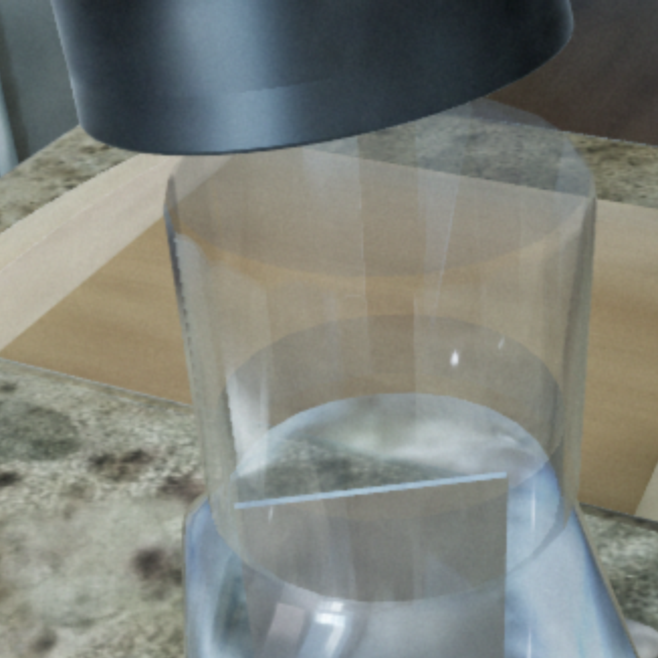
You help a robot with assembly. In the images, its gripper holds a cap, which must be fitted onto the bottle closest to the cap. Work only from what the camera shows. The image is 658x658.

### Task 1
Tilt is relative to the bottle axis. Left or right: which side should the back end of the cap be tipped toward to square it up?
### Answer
Right
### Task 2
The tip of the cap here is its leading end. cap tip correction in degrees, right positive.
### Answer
-9
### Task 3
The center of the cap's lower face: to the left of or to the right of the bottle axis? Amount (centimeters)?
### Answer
0.48 cm left
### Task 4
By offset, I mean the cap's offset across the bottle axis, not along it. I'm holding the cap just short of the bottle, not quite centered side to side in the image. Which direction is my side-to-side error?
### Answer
Leftward.
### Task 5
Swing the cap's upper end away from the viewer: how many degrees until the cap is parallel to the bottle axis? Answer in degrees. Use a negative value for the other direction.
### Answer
-7
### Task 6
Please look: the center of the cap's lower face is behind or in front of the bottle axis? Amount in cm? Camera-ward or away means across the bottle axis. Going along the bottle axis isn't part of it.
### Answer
0.10 cm in front
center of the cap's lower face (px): (326, 64)
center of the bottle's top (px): (380, 170)
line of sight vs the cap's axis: 75 deg
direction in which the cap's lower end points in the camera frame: [0.16, 0.84, 0.51]
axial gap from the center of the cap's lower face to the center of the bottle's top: 1.17 cm
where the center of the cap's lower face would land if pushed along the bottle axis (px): (334, 176)
